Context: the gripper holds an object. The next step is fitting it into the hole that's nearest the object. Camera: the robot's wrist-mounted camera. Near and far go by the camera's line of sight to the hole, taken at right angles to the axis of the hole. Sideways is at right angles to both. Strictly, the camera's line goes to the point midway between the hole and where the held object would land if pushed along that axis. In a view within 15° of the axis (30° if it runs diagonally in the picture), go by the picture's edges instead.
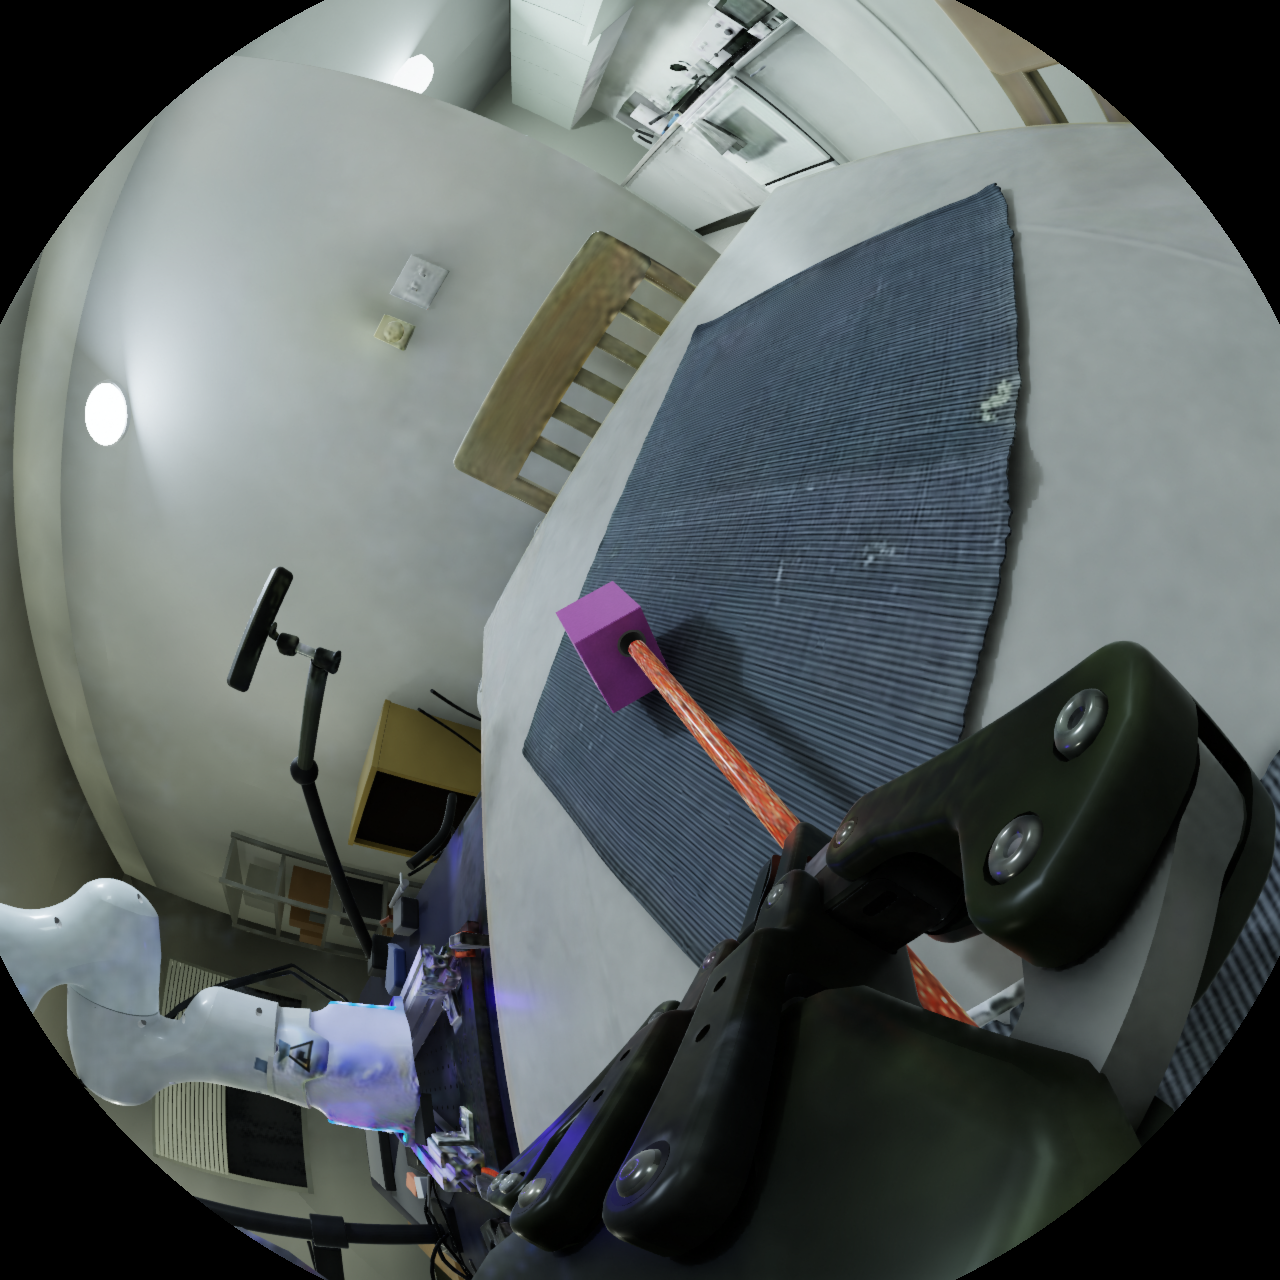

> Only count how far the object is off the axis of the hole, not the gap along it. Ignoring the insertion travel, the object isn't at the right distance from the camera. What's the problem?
It's too close to the camera.

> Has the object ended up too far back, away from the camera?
No
